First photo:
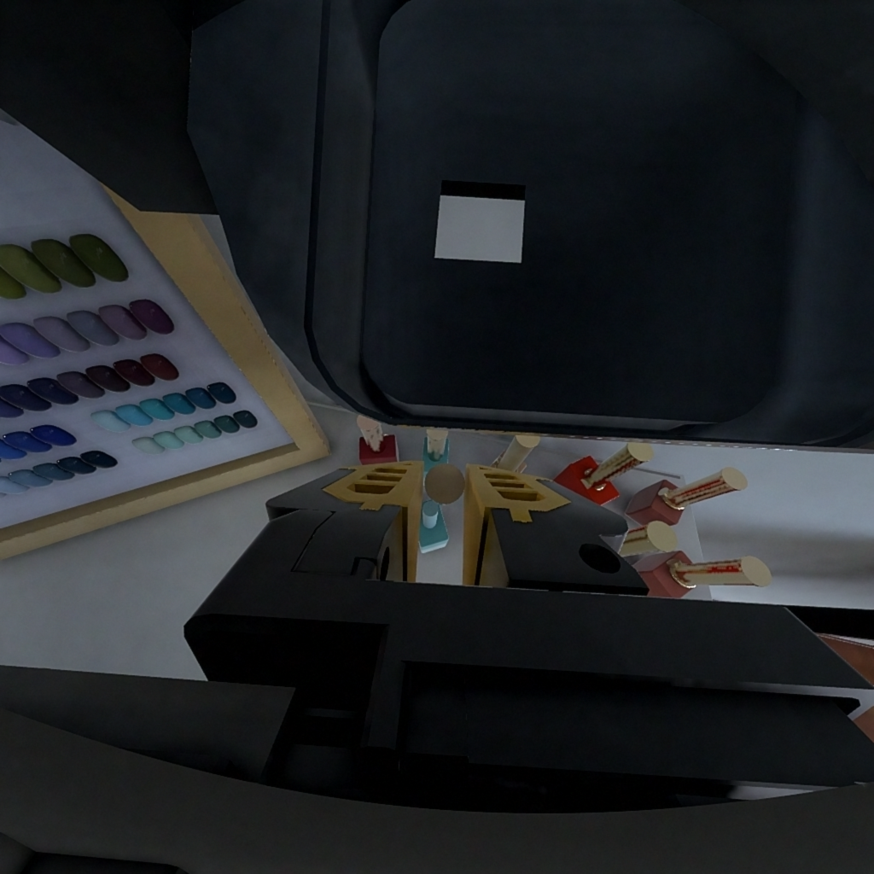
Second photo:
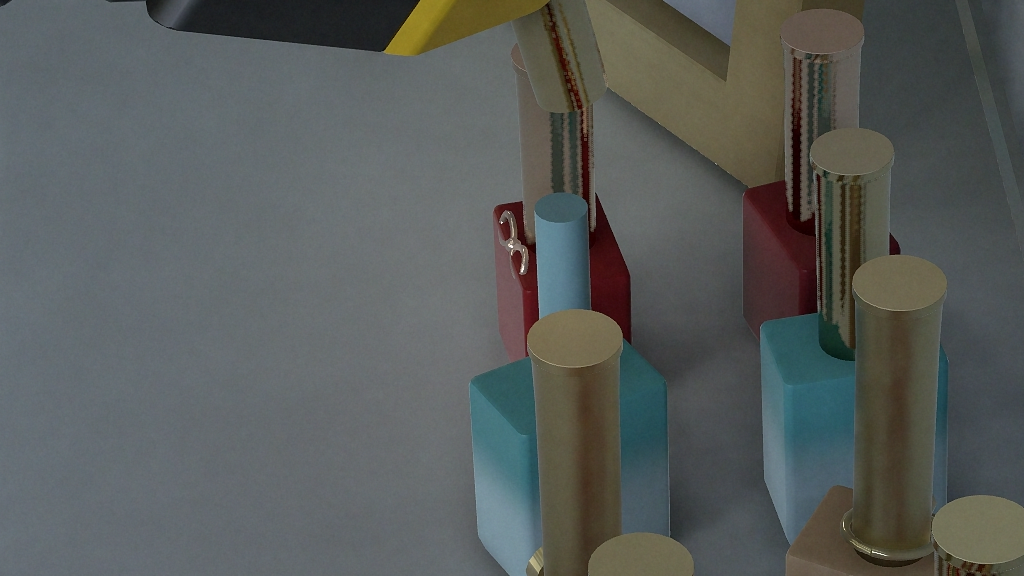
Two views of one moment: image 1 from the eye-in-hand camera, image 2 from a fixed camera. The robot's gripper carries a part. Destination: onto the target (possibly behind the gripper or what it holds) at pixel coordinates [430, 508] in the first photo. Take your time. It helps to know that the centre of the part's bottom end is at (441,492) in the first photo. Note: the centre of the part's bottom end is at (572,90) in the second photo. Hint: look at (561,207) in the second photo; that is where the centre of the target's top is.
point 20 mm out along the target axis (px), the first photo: (431,499)
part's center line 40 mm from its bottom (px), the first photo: (444,484)
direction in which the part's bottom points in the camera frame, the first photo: [-0.01, 0.27, 0.96]
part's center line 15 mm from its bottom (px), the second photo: (549,17)
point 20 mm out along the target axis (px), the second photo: (557,111)
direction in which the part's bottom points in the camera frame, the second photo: [0.26, 0.77, 0.59]
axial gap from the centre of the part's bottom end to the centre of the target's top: 27.2 mm
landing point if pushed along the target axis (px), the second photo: (576,222)
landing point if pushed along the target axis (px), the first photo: (439,506)
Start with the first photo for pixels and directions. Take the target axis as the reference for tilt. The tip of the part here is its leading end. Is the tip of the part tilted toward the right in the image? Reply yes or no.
yes
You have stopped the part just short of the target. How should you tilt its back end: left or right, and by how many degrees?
Right, 2°
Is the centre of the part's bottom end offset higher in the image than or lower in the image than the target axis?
higher
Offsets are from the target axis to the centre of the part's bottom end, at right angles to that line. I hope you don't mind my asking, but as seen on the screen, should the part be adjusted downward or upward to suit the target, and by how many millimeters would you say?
Downward, 1.5 mm
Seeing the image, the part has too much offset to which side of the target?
The right
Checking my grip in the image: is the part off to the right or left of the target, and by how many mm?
Right, 5.3 mm
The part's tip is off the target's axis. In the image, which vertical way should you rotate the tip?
Down
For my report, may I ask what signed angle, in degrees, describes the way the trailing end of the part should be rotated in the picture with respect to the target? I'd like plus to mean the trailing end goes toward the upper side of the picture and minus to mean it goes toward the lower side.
+13°
